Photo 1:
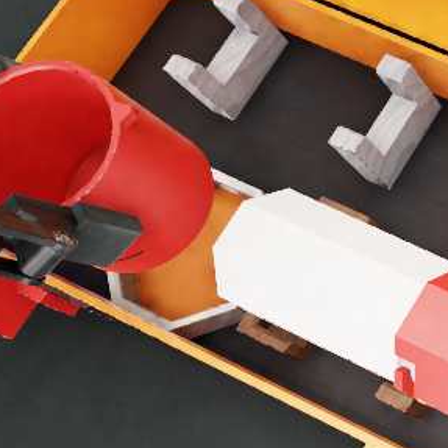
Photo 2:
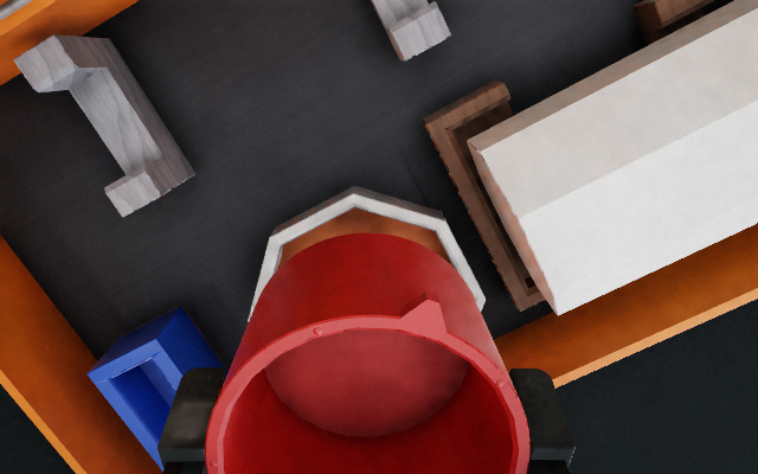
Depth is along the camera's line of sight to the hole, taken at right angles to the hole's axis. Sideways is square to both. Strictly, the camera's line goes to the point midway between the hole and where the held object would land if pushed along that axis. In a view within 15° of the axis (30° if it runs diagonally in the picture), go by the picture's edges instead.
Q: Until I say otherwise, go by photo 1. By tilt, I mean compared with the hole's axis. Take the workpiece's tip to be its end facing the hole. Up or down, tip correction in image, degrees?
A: Down 2°
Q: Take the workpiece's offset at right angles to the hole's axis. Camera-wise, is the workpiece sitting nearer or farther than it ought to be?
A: nearer
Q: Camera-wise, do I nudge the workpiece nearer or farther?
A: farther
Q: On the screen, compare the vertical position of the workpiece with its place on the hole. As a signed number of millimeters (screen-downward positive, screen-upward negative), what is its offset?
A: -5.5 mm
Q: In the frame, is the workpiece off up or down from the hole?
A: up
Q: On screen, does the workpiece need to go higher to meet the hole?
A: No
